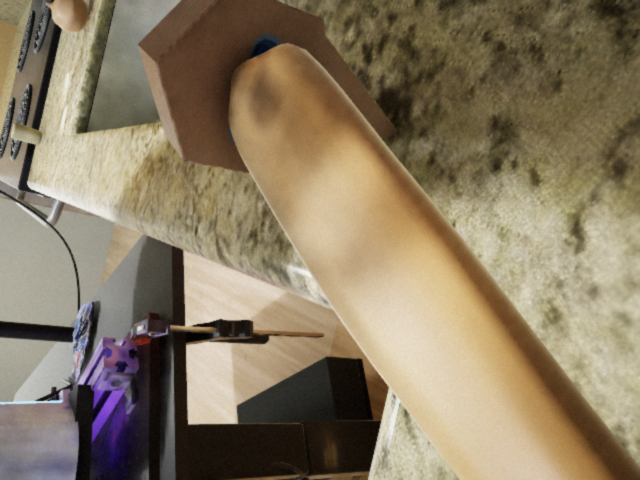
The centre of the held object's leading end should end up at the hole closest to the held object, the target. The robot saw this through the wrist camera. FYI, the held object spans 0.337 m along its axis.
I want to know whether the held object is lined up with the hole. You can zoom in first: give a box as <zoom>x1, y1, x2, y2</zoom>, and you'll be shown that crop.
<zoom>160, 0, 530, 370</zoom>
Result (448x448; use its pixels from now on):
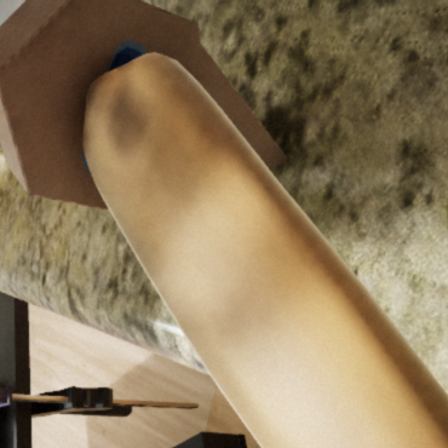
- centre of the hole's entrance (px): (114, 109)
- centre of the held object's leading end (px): (103, 97)
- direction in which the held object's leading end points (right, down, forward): [-0.33, -0.55, 0.77]
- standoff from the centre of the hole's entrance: 1.3 mm
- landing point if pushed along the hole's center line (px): (102, 96)

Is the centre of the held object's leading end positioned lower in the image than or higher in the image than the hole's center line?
higher

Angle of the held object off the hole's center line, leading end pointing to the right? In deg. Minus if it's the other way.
7

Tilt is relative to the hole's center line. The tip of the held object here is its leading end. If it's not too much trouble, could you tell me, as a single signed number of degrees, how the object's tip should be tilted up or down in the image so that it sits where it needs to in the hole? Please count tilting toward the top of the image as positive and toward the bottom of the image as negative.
-4°

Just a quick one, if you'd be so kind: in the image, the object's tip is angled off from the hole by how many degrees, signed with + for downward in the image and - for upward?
-4°
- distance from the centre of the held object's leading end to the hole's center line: 4.9 mm
